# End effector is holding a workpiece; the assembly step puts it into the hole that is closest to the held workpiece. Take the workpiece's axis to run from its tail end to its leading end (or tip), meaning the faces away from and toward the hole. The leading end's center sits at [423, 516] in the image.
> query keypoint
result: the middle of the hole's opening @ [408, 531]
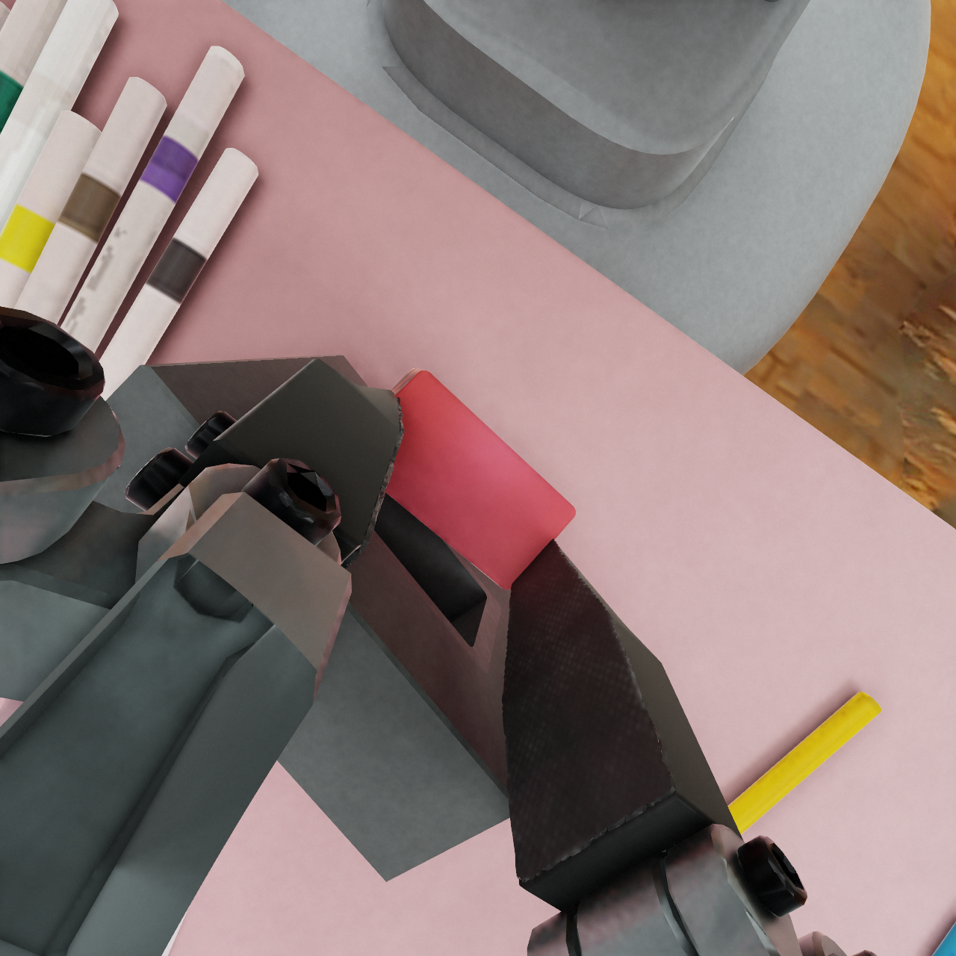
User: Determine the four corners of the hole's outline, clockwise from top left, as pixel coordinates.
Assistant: [306, 448], [353, 429], [487, 595], [472, 649]

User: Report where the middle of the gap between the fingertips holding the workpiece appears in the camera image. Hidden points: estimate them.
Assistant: [460, 474]

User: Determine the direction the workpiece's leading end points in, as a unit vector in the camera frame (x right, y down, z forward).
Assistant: [-0.67, 0.74, 0.02]

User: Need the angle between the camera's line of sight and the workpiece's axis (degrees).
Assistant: 81.9°

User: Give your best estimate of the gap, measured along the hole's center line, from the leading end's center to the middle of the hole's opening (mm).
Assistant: 4 mm

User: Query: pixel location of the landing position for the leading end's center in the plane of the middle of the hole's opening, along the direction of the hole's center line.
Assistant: [406, 529]

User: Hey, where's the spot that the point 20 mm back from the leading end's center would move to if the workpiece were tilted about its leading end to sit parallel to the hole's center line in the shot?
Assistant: [507, 454]

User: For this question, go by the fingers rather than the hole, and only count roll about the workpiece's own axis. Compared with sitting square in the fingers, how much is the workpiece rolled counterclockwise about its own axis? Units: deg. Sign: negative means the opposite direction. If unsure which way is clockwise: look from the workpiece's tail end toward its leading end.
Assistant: -0.3

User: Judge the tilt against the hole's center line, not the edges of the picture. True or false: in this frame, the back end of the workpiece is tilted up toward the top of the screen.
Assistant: True

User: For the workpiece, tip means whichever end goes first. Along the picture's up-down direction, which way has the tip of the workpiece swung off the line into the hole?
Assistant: Downward

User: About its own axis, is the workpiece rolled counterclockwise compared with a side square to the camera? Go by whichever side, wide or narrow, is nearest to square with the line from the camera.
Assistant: Yes

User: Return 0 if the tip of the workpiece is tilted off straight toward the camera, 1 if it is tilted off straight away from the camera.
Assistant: 0

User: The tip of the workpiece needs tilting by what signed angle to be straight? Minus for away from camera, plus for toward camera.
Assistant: -14.1°

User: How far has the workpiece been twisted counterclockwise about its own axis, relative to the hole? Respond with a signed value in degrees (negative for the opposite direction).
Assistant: 13.0
